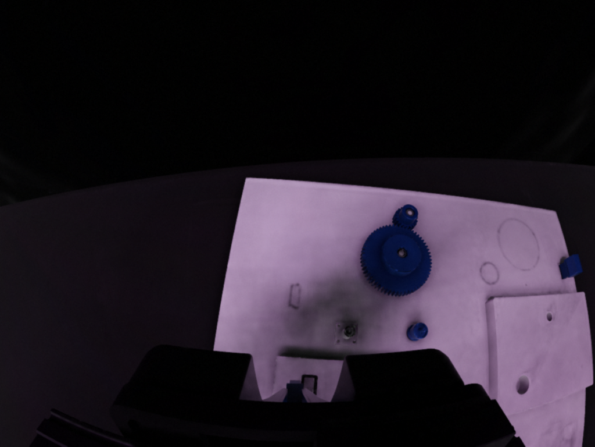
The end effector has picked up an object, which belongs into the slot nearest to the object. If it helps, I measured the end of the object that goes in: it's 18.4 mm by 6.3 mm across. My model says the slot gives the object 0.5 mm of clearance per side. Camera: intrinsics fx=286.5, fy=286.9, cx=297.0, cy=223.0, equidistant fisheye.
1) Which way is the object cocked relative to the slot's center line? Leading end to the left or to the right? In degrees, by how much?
0 degrees
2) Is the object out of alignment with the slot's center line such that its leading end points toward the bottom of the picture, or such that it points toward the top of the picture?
up
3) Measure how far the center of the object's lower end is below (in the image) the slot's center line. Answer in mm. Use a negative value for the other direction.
-0.8
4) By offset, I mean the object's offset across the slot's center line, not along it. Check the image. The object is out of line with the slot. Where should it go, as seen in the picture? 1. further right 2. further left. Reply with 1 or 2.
1
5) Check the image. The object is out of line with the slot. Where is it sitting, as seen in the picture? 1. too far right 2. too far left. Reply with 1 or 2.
2
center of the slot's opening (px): (308, 390)
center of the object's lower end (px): (295, 394)
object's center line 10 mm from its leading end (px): (294, 399)
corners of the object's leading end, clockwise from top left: (289, 380), (300, 380), (300, 408), (289, 407)
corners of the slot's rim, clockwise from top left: (304, 377), (314, 377), (312, 403), (302, 402)
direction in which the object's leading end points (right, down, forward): [0.01, 0.26, 0.97]
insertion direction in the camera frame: [0.00, 0.47, 0.88]
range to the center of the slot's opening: 21.6 cm
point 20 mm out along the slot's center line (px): (309, 393)
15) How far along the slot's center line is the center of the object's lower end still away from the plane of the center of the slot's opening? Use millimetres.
Unclear from nearly end-on: about 17 to 39 mm. A side view would settle it.
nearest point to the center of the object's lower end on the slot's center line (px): (310, 395)
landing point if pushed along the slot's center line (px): (295, 389)
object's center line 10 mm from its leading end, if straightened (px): (294, 396)
